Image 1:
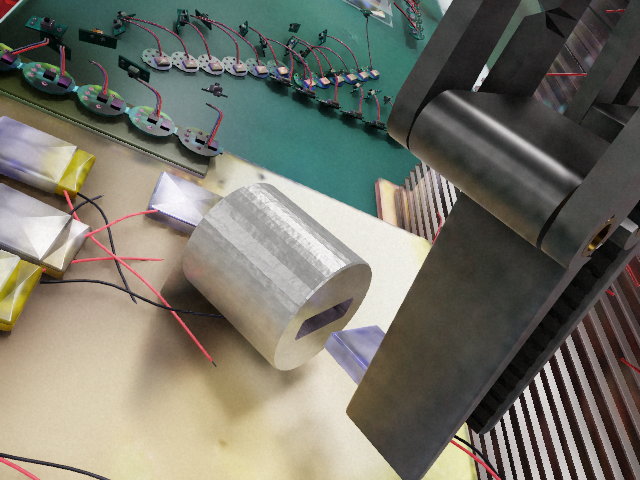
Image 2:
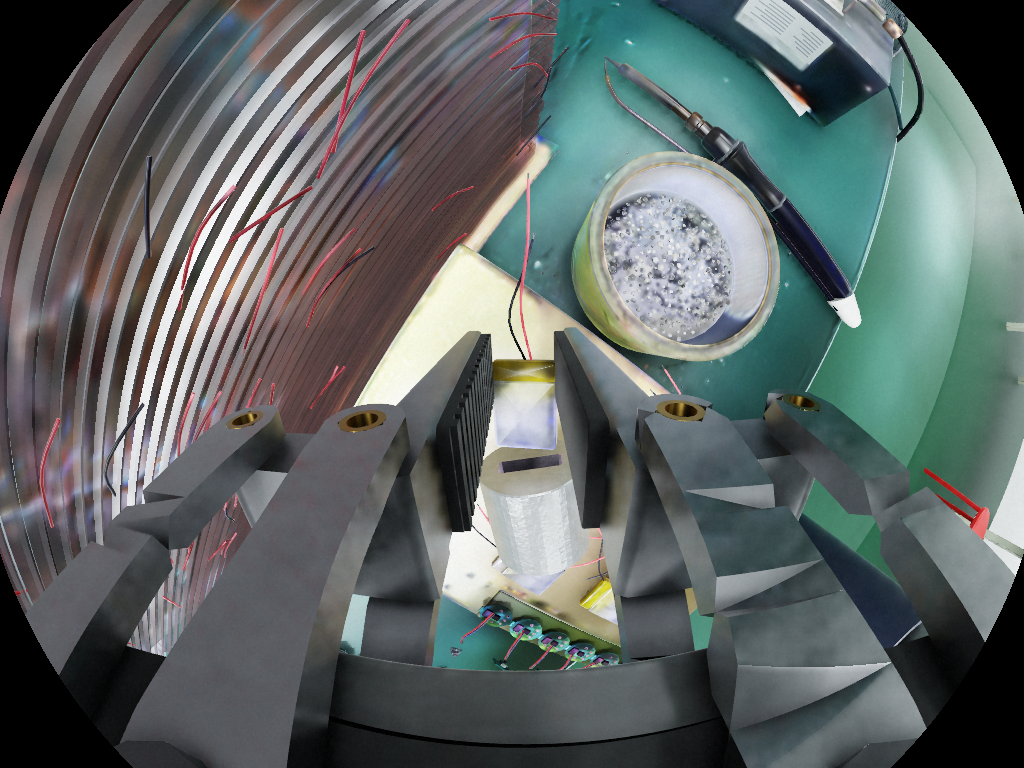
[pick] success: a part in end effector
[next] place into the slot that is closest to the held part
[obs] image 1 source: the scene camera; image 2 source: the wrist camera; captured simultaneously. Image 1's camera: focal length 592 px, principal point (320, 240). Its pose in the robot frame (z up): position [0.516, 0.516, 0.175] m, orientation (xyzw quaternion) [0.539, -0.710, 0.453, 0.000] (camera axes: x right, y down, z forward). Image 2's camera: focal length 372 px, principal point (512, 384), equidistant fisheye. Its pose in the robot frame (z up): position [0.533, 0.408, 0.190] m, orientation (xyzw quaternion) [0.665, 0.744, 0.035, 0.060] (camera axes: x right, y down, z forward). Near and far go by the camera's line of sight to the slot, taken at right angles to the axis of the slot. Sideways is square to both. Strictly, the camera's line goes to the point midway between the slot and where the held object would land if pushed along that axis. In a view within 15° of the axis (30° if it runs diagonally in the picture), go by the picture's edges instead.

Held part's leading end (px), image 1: (349, 334)
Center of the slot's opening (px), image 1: (325, 318)
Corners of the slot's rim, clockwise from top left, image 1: (303, 321), (354, 296), (344, 315), (293, 341)
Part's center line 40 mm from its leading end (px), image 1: (464, 455)
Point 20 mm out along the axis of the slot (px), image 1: (381, 369)
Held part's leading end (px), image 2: (526, 445)
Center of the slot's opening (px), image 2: (530, 463)
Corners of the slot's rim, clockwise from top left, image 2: (499, 462), (560, 453), (562, 464), (498, 473)
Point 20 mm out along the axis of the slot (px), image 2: (521, 411)
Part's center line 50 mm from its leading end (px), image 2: (521, 290)
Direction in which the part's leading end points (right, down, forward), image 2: [0.04, 0.94, 0.34]
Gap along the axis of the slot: 8.2 mm
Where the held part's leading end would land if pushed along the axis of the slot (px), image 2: (529, 466)
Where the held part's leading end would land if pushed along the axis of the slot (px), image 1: (327, 313)
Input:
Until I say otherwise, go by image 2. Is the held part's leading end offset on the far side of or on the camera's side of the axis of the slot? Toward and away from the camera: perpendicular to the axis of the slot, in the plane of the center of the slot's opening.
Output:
Camera's side
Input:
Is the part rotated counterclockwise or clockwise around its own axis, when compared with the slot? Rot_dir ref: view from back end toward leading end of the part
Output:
Clockwise
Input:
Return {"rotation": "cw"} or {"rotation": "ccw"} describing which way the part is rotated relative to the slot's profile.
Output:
{"rotation": "cw"}
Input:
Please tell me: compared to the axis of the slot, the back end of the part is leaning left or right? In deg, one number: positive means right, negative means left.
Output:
7
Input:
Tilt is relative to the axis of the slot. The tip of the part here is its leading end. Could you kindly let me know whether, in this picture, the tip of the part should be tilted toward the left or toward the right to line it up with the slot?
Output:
The tip should be tilted toward the right.
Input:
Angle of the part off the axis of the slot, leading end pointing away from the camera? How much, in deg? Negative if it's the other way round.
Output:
1
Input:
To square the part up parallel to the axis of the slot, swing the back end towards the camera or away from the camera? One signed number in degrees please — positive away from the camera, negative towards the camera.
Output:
1
